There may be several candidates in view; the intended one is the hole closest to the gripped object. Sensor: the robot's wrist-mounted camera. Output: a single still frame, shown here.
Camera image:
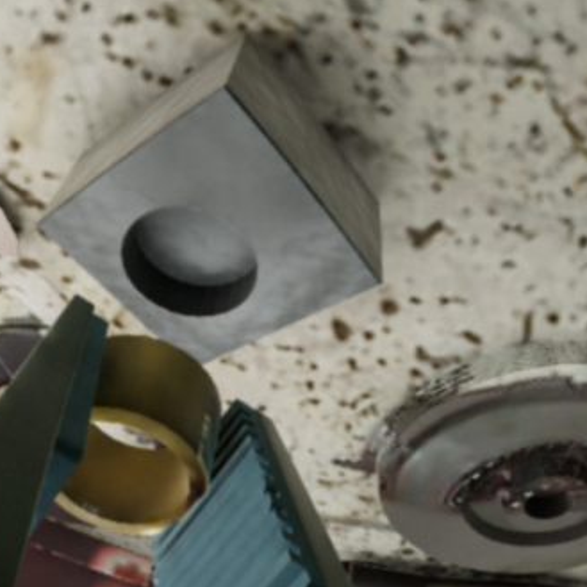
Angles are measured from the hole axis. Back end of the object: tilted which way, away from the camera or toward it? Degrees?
Toward the camera, 9°
